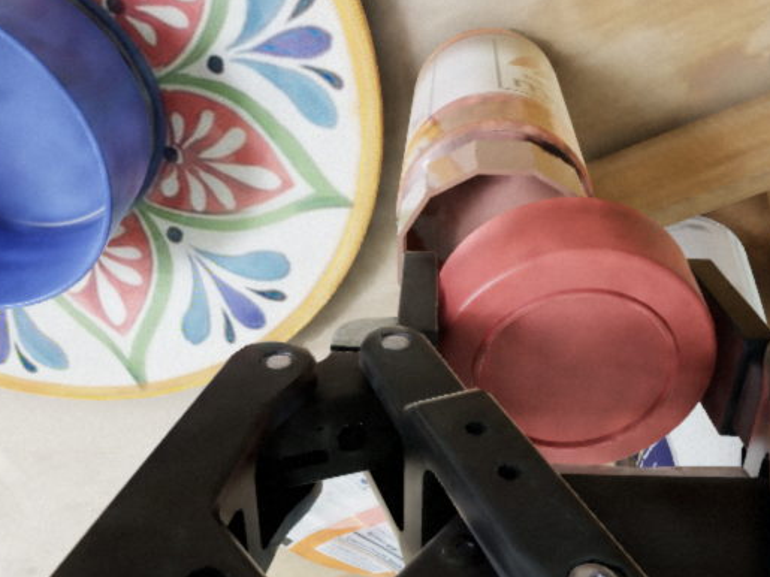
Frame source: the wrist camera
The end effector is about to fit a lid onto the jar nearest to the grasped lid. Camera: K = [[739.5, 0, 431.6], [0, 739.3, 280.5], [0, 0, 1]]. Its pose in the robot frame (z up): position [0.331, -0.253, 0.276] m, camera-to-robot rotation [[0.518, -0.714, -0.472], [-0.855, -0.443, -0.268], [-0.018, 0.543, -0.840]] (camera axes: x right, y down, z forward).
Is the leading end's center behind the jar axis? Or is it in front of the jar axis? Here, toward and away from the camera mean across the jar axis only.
behind
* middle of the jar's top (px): [499, 262]
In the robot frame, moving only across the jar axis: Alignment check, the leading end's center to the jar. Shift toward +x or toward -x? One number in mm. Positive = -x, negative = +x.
5.8
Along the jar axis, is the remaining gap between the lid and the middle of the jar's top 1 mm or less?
no
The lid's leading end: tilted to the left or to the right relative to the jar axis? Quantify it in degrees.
left, 1°
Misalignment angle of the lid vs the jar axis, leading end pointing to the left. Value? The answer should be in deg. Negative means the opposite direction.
1
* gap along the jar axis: 20.1 mm
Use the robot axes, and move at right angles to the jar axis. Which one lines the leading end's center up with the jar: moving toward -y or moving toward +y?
+y
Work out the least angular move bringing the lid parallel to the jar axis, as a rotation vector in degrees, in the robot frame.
[-1, 0, 0]
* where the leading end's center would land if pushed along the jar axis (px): [549, 265]
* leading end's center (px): [560, 314]
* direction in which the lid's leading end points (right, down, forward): [0.00, -0.55, 0.84]
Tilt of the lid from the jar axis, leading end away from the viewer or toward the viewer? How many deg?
0°
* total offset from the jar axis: 12.0 mm
